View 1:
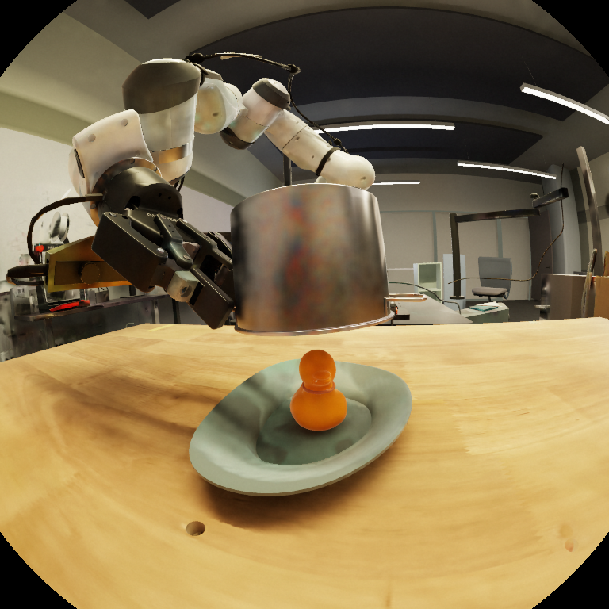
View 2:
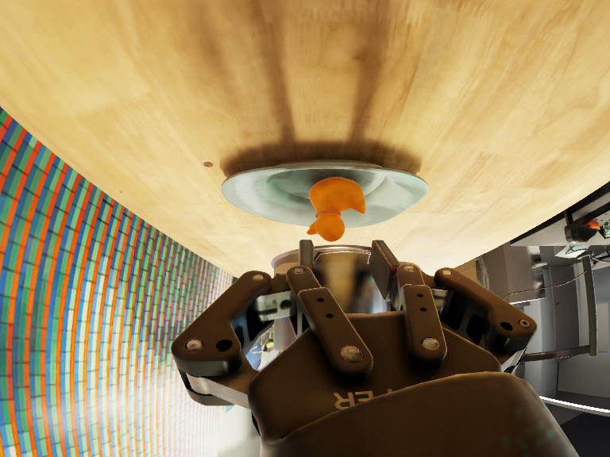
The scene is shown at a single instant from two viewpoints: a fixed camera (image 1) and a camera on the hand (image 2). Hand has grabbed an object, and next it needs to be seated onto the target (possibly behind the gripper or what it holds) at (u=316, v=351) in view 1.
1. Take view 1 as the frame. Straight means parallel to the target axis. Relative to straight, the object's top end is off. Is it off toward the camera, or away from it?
away

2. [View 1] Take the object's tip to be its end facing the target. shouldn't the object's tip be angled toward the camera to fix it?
no

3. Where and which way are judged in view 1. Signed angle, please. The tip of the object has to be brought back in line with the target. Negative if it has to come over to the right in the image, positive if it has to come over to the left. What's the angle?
3°

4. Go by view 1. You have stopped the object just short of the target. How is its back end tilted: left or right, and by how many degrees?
Left, 3°

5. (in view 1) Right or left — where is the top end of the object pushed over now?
It is pushed over to the left.
